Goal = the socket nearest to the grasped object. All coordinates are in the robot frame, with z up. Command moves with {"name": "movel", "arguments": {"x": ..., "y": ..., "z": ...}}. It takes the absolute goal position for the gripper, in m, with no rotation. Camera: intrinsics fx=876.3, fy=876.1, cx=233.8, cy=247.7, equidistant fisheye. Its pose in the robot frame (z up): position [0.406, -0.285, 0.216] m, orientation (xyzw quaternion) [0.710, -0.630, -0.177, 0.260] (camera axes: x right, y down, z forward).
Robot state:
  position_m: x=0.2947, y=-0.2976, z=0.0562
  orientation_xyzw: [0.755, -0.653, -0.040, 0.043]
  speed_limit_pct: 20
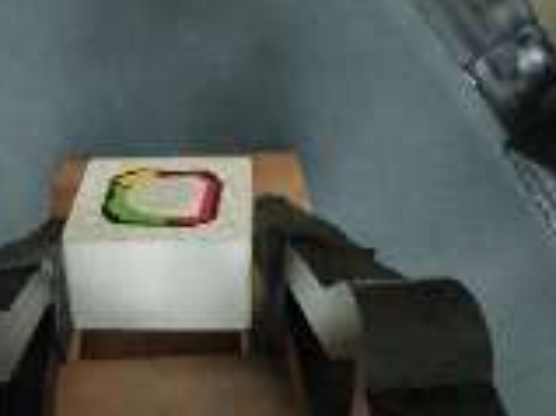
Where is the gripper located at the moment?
x=0.2947, y=-0.2976, z=0.0562
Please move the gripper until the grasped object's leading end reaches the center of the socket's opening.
{"name": "movel", "arguments": {"x": 0.2896, "y": -0.2957, "z": 0.0563}}
